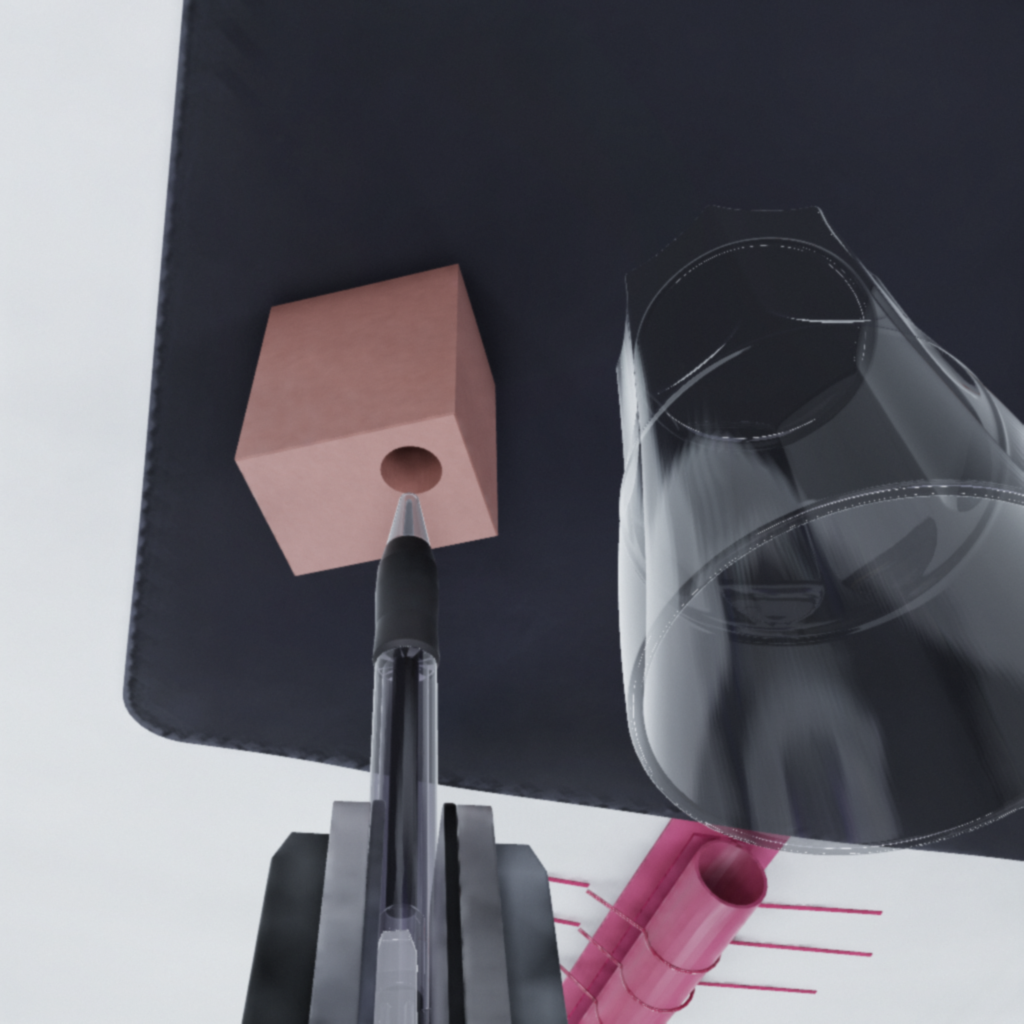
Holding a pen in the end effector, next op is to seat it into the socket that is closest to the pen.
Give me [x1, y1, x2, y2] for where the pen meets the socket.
[280, 350, 590, 660]
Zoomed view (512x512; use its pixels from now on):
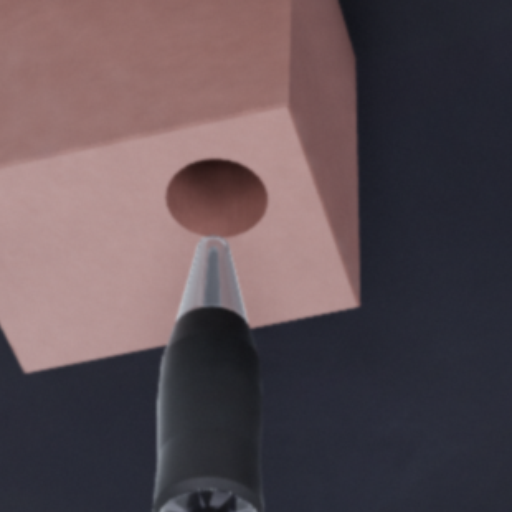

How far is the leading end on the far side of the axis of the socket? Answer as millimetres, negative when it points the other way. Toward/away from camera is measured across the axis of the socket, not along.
-5.3

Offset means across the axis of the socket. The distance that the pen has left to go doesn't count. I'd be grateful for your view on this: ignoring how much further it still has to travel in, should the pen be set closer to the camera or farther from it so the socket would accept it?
farther

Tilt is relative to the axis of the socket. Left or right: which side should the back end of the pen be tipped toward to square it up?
Left

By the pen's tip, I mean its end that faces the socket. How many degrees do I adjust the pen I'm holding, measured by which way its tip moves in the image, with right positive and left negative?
2°

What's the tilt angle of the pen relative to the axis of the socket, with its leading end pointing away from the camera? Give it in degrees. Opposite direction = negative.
-1

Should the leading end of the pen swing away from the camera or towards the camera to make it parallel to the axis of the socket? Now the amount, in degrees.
away, 1°

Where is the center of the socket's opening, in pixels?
(216, 199)

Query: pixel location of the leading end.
(213, 245)

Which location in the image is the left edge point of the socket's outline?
(165, 195)

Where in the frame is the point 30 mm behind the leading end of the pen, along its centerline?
(209, 448)

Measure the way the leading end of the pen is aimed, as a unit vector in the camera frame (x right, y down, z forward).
[-0.05, -0.68, 0.73]

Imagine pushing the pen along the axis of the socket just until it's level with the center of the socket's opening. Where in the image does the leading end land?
(218, 163)

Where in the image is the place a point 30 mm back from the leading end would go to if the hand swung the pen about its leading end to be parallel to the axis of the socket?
(200, 443)
